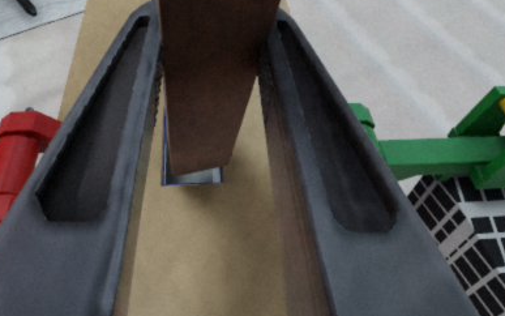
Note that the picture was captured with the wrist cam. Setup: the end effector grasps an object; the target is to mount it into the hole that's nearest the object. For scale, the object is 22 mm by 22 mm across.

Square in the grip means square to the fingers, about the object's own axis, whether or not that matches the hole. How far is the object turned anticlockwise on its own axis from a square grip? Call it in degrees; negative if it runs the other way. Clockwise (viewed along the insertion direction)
+12
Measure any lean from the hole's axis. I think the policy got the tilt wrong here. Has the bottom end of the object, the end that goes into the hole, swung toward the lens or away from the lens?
away
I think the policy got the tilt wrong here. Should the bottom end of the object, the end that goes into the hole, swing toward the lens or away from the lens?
toward
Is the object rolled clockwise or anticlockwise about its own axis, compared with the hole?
Anticlockwise
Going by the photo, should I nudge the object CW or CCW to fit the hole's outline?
Nudge it 8° CW.
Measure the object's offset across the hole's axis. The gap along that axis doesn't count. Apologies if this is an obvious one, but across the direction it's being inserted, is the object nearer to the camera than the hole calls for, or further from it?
nearer
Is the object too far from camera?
No
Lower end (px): [195, 141]
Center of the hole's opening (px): [191, 142]
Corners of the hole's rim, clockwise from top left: [164, 107], [217, 106], [223, 182], [161, 185]
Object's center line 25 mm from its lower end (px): [197, 120]
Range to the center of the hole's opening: 19.7 cm
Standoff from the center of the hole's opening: 8 mm
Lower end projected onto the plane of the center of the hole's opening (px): [194, 151]
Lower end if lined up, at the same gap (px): [192, 132]
